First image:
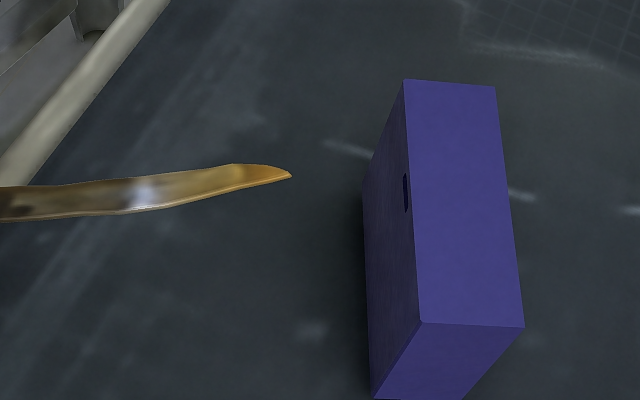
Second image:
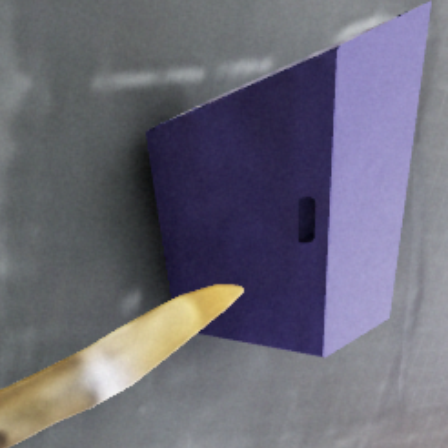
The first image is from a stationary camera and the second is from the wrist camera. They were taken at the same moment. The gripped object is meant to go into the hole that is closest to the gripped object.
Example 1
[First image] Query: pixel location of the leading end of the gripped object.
(291, 173)
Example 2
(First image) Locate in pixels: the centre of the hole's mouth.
(405, 192)
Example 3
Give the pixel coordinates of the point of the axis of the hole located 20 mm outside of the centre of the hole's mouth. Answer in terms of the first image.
(320, 186)
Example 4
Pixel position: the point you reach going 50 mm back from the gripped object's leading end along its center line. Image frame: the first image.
(61, 188)
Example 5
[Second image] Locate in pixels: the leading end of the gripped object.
(244, 286)
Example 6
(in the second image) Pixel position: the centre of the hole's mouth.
(306, 220)
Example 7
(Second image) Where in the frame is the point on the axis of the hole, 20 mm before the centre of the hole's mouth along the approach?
(237, 259)
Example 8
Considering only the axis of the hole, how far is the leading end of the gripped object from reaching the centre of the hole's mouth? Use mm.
28 mm
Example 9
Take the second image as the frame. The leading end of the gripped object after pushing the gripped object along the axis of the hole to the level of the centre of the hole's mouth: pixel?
(348, 227)
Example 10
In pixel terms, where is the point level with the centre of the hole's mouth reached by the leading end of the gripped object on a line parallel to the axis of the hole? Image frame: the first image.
(415, 182)
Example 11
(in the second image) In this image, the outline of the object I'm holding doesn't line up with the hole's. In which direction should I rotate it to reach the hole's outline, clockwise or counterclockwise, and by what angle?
Clockwise, 21°.
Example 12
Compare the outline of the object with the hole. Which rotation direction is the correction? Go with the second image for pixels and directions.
Clockwise
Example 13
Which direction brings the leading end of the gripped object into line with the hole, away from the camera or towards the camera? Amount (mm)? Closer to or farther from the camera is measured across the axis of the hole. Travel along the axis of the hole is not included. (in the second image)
Away, 6 mm
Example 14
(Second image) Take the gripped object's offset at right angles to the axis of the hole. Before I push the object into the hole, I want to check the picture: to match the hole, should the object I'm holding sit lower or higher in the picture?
higher
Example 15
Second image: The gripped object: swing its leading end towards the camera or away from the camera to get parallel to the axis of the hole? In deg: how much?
Away, 10°
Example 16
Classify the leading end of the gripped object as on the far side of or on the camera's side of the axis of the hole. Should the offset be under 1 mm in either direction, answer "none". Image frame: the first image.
Camera's side
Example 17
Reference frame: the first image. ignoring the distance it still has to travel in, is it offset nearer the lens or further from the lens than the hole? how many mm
nearer the lens, 8 mm
